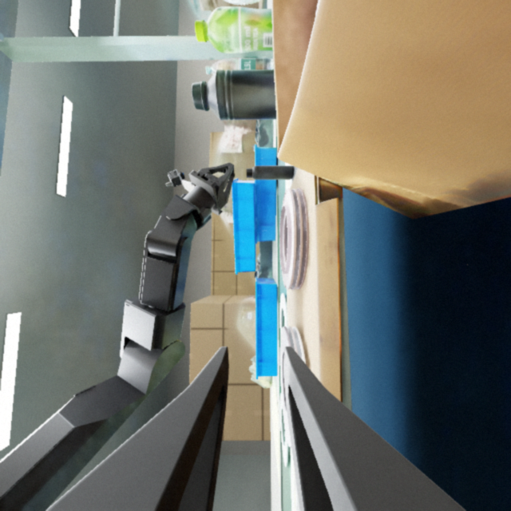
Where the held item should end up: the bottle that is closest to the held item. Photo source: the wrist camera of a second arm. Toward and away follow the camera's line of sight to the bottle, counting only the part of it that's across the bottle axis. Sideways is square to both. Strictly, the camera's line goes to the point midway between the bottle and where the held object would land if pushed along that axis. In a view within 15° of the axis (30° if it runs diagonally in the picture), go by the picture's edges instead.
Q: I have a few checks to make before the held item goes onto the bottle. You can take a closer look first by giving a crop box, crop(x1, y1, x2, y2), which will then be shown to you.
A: crop(180, 120, 280, 220)
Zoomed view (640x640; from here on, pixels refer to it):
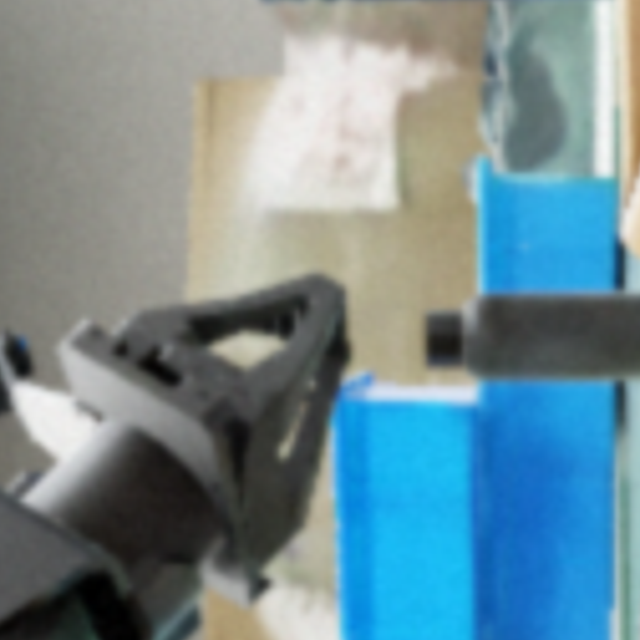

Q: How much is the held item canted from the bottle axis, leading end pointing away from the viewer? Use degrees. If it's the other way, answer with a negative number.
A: 1

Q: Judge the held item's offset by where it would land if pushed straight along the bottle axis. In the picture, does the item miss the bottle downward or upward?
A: It misses upward in the picture.

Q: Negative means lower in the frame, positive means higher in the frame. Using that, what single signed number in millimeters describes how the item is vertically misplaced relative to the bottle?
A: +6.3 mm
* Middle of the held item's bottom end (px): (344, 321)
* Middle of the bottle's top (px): (425, 339)
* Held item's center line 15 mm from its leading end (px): (304, 322)
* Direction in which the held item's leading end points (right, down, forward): [1.00, -0.01, 0.01]
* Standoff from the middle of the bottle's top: 3.02 cm
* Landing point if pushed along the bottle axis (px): (425, 321)
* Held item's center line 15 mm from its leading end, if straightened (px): (304, 322)
